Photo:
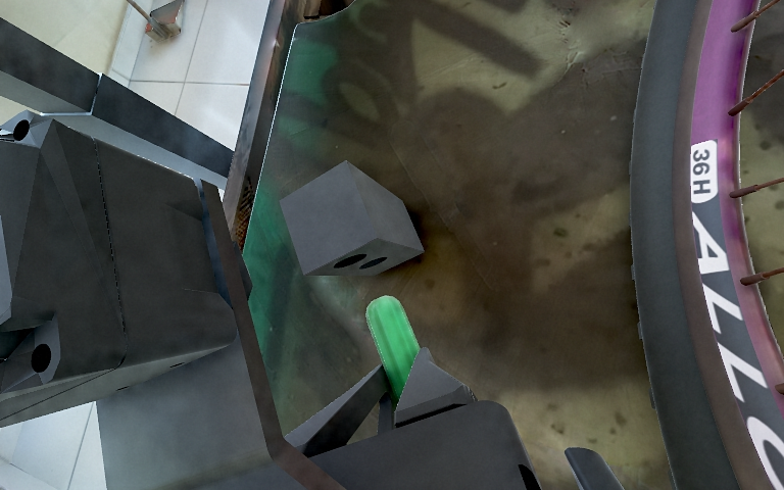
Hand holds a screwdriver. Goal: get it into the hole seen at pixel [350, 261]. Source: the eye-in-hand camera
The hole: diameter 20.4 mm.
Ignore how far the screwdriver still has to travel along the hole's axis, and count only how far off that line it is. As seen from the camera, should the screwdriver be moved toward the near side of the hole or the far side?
far
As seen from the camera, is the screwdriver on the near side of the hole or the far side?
near
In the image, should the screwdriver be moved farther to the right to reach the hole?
No
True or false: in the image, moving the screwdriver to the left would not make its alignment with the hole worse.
True
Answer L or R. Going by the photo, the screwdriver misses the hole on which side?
R
